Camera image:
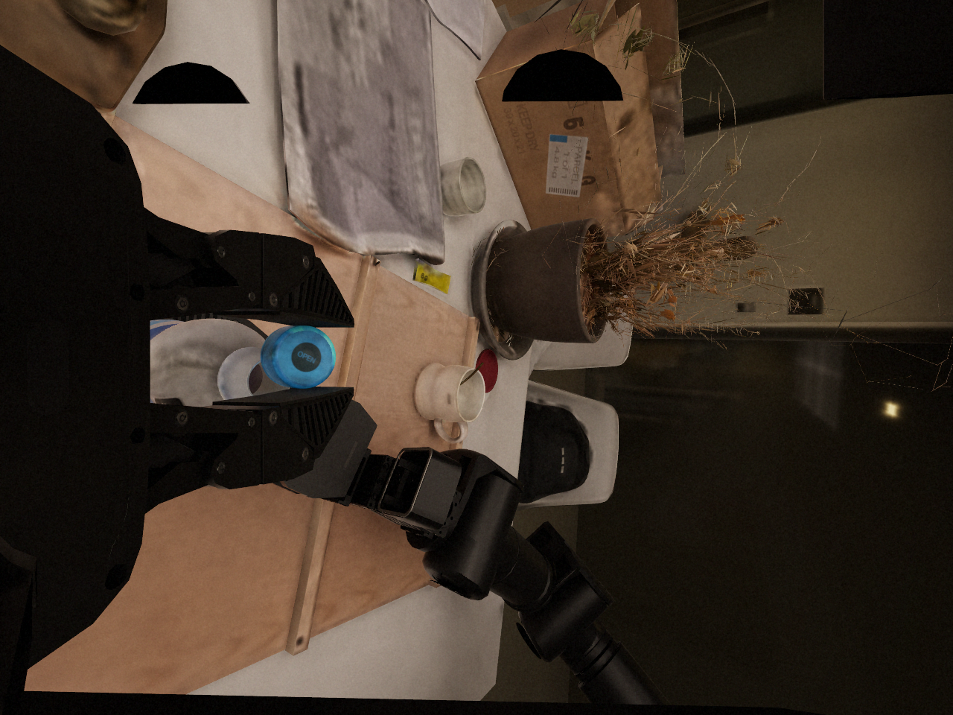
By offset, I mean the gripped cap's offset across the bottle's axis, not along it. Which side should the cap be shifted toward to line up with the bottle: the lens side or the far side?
the lens side
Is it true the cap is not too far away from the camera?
No
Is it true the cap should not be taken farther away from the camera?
Yes
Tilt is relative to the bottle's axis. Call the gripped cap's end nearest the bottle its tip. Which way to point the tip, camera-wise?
Toward the camera.
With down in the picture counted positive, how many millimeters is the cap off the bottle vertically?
-13.3 mm
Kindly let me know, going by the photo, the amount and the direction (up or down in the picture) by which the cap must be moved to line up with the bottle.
Down, 13.3 mm
